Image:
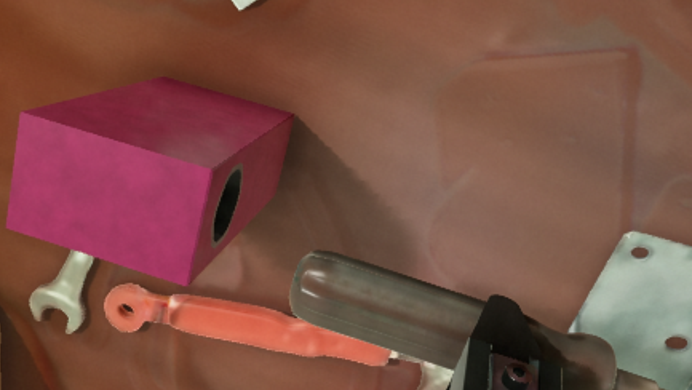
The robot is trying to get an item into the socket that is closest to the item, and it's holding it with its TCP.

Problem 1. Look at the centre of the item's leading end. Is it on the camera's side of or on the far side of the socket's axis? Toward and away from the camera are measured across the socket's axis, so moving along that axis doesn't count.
camera's side

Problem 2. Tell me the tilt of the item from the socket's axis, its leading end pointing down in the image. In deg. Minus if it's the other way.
-0.5
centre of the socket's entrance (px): (227, 205)
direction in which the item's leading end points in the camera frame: [-0.95, -0.29, 0.14]

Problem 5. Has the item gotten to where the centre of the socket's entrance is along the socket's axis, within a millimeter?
no
